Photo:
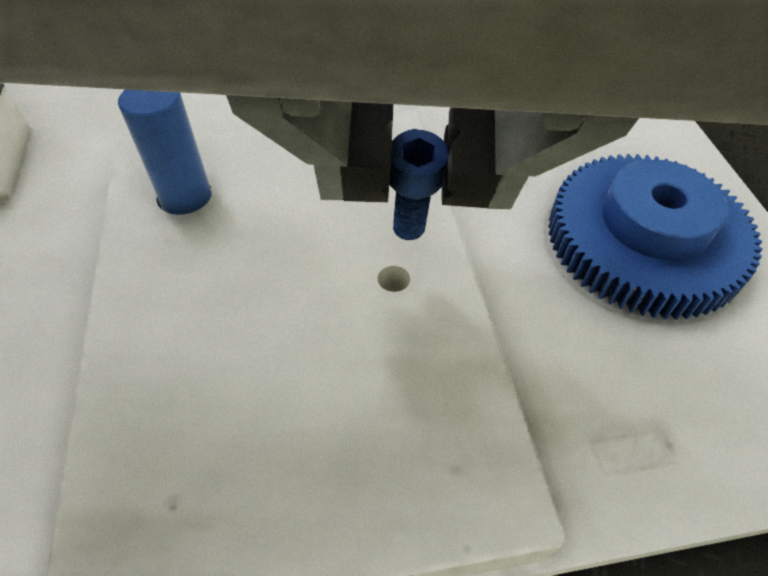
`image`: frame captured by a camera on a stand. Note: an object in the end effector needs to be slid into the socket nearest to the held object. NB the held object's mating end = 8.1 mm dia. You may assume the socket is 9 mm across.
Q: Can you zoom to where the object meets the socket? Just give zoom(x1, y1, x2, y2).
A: zoom(270, 70, 490, 290)
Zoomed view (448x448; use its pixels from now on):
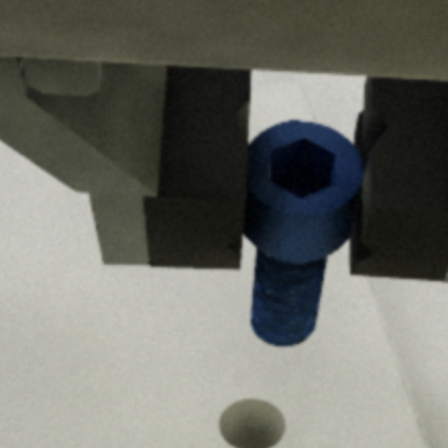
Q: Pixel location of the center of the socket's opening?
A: (252, 424)
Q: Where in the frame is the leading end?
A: (283, 319)
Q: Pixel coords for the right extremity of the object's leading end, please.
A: (316, 322)
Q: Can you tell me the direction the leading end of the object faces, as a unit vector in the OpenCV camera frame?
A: [-0.03, 0.46, 0.89]
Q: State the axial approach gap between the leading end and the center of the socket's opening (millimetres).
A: 21
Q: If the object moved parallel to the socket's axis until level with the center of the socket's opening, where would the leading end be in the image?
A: (276, 423)
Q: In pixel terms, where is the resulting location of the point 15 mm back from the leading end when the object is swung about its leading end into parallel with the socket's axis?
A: (289, 228)
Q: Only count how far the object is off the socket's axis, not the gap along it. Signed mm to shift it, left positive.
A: 3 mm
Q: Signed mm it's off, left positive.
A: -3 mm
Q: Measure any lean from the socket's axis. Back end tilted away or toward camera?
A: toward
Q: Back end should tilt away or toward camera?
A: away
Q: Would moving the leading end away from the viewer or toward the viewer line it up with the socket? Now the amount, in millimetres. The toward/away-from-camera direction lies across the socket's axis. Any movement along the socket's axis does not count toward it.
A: 0 mm
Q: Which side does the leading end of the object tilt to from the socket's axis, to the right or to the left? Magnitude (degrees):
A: 2 degrees left
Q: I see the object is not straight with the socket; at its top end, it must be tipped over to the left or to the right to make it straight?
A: It must be tipped to the left.
